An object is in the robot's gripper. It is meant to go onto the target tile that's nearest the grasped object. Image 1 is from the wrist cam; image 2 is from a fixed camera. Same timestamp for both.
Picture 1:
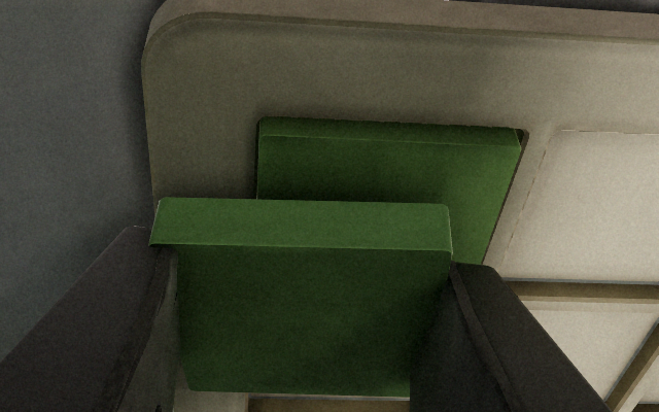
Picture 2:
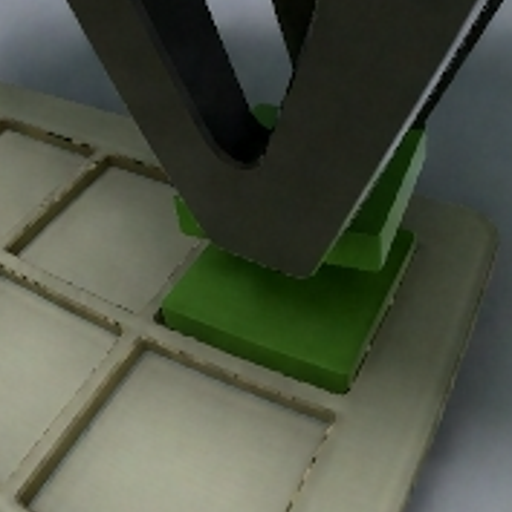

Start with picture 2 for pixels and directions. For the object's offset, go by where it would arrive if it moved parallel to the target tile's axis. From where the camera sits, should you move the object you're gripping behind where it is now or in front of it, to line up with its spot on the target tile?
In front
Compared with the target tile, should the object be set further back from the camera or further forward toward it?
Further forward
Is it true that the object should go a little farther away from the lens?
No
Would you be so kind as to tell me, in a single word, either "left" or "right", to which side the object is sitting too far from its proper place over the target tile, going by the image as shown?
right
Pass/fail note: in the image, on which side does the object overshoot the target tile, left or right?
Right
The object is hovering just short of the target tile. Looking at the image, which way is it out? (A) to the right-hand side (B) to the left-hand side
A
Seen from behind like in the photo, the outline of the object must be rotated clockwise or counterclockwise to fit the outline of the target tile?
clockwise
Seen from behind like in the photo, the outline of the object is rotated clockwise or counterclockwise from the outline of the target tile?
counterclockwise
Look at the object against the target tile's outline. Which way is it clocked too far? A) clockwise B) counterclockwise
B
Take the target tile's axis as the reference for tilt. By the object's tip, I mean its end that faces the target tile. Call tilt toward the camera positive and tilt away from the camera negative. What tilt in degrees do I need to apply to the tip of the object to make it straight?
-5°
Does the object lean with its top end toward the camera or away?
away
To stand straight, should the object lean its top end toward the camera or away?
toward
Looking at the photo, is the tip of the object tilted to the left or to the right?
To the right.
